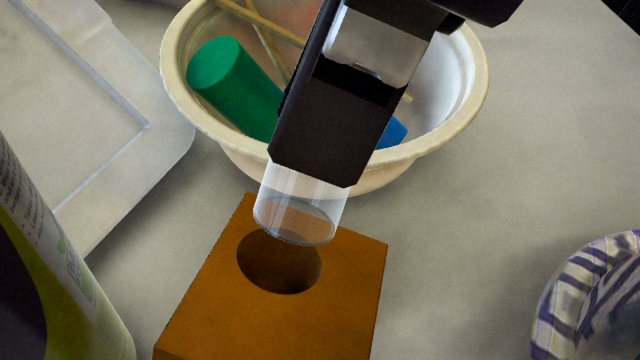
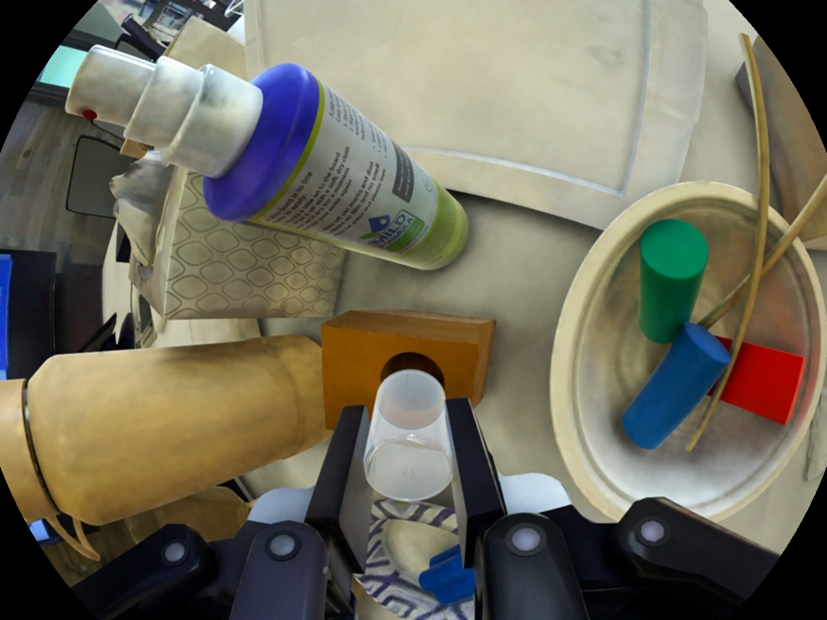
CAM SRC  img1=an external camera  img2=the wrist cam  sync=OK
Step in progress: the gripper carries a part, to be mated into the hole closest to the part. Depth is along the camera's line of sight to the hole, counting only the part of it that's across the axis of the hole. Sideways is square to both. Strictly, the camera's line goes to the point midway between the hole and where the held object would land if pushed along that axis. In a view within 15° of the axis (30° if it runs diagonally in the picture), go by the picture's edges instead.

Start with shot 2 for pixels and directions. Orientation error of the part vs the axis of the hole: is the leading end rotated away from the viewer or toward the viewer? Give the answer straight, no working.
Away

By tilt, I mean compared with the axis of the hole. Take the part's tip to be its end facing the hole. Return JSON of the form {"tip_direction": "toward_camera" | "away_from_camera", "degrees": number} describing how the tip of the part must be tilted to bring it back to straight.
{"tip_direction": "toward_camera", "degrees": 4.8}

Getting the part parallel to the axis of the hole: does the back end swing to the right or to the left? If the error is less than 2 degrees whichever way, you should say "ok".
Left

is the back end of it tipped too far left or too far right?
right
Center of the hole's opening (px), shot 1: (279, 258)
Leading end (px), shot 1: (294, 219)
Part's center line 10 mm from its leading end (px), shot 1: (304, 188)
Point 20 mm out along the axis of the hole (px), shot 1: (297, 208)
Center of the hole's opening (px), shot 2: (411, 383)
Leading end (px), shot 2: (410, 401)
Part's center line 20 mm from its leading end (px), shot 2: (409, 433)
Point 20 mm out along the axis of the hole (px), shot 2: (399, 408)
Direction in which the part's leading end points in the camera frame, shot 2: [0.01, -0.18, 0.98]
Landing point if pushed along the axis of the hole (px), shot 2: (418, 384)
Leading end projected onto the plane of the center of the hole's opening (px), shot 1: (283, 253)
